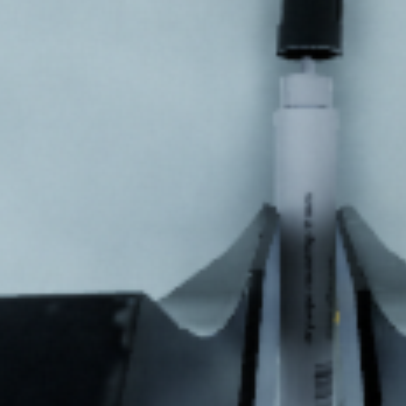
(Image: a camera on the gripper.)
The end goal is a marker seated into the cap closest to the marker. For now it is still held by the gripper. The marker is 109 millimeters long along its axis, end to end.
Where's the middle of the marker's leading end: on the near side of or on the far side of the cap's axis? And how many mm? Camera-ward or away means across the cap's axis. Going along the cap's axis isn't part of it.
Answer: Can't tell exactly from this view: somewhere between 10 mm to the near side and 5 mm to the far side. I'd look again from closer, or from another side.
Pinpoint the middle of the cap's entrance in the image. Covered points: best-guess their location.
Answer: (309, 54)
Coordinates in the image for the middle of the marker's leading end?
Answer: (307, 57)
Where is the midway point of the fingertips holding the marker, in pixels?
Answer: (305, 202)
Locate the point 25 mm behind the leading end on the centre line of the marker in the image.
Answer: (307, 160)
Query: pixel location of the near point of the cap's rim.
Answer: (309, 47)
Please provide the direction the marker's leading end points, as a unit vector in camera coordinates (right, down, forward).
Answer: [0.00, -0.99, -0.14]
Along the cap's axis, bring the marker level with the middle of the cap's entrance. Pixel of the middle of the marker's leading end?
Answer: (307, 54)
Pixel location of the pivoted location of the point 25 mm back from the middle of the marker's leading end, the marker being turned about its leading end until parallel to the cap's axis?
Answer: (306, 160)
